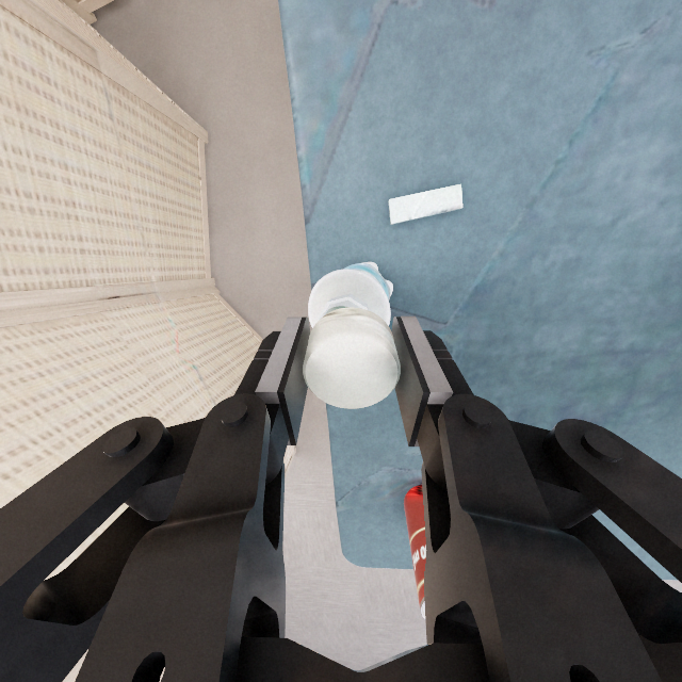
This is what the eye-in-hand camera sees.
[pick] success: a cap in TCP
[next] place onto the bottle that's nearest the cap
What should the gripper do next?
Swing the cap's back end 4° left and 13° up in the image, pivoting on its leading end. Move the cap 5 mm left and 2 mm up in the image. Then slide it straight on.
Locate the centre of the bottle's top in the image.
[344, 324]
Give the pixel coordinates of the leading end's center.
[350, 346]
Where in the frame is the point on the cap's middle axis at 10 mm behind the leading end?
[351, 362]
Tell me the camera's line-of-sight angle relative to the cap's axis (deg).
32
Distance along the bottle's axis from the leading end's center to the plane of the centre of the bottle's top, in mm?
Unclear when looking along the axis: probably 15 to 28 mm. A look from the side would settle it.
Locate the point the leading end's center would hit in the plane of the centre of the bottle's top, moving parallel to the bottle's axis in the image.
[354, 329]
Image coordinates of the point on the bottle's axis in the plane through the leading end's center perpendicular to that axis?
[338, 340]
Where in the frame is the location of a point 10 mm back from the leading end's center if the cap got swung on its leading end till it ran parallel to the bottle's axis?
[349, 356]
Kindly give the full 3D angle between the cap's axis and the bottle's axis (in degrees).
14
